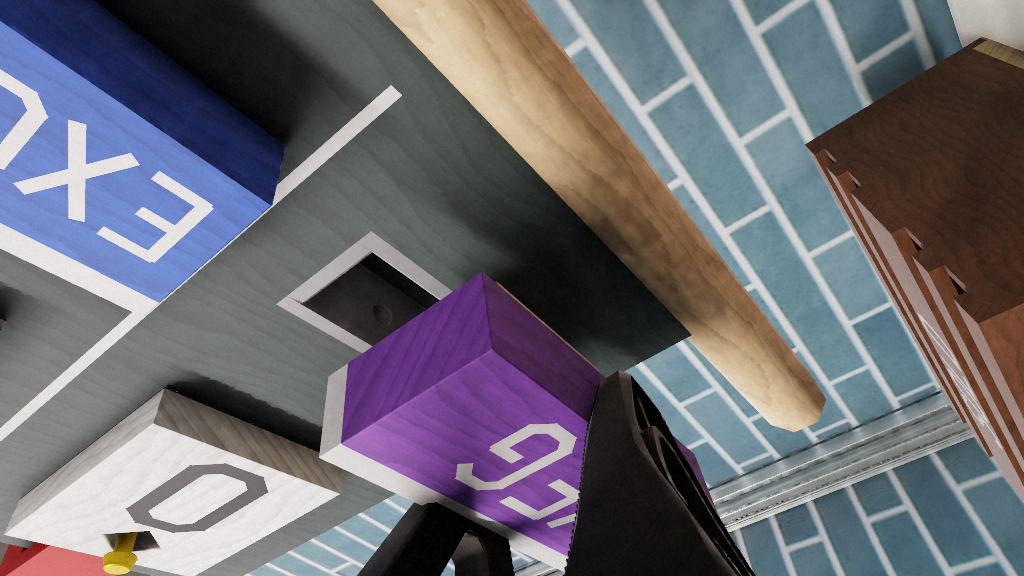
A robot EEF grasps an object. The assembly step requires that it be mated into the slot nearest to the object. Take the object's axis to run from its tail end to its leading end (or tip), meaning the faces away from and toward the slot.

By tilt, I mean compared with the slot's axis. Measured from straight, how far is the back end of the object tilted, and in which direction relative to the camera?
3°, toward the camera

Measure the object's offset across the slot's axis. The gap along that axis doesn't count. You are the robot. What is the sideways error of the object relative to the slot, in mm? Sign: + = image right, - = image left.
+23.7 mm

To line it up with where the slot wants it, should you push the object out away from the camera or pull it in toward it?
Pull in
